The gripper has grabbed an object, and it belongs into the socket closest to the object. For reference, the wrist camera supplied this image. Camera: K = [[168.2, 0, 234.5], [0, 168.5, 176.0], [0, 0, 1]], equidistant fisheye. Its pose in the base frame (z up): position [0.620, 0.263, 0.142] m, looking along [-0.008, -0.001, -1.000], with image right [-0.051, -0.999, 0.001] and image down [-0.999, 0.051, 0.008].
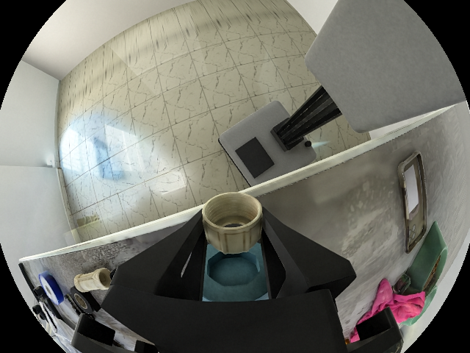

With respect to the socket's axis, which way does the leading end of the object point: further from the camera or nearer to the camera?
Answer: further
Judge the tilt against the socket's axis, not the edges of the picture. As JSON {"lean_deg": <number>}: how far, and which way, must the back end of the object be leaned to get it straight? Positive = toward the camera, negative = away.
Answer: {"lean_deg": -10.6}
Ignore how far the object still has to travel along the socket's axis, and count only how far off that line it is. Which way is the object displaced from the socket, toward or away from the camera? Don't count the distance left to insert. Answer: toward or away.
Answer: away
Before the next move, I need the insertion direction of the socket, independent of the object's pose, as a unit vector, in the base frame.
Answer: [-0.96, 0.00, -0.29]
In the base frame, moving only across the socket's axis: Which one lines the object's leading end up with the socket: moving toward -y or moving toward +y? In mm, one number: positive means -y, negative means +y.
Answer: -2.3
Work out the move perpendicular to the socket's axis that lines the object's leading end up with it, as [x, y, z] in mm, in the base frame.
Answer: [-1.2, 2.3, 4.1]
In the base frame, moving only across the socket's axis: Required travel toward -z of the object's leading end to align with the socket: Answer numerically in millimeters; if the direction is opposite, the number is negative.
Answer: -4.1
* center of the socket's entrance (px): (232, 265)
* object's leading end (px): (233, 234)
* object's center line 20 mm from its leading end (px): (232, 214)
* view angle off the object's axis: 42.4°
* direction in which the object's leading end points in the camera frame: [0.05, 0.88, 0.47]
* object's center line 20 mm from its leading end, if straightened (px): (232, 210)
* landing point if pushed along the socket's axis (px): (235, 261)
